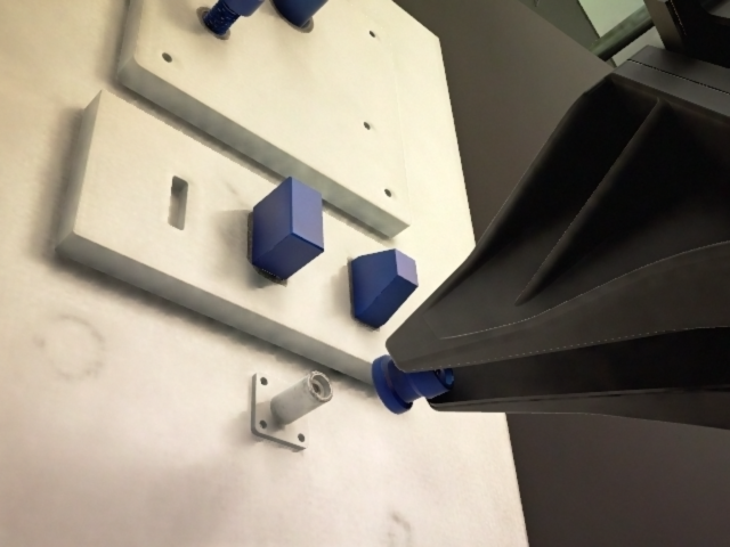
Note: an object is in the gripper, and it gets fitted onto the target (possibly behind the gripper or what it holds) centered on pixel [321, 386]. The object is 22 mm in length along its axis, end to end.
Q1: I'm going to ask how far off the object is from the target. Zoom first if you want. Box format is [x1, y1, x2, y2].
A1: [250, 320, 420, 490]
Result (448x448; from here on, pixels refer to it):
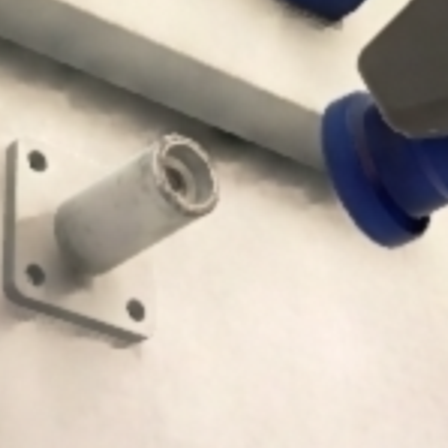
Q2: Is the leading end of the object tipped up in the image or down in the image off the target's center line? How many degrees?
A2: 5 deg up
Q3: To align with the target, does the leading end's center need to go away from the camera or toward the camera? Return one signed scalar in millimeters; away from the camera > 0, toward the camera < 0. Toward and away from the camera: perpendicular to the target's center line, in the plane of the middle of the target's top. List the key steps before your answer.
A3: Leading end at (360, 176), target at (188, 173)
Gap along the axis ≈ 16.7 mm
Pushed straight on, it lands at (236, 246)
Its miss has a component of 5.2 px away from the camera
Scale that way ≈ 6.99 px/mm
Offset = 5.2 / 6.99 = 0.7 mm
Answer: -0.7
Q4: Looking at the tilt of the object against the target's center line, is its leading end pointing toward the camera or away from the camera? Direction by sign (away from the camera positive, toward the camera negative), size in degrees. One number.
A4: -15
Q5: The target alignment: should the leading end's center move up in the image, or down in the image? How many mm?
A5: 8.1 mm up
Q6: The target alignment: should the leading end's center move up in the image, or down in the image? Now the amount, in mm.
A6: 8.1 mm up
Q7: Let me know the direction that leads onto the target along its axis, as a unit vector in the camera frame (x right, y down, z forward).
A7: [-0.68, 0.47, 0.56]
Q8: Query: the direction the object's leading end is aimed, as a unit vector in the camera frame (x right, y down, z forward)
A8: [-0.84, 0.43, 0.34]
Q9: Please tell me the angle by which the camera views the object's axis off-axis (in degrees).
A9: 68
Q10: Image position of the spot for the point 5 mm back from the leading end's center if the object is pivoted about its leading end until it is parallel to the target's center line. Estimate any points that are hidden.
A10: (399, 153)
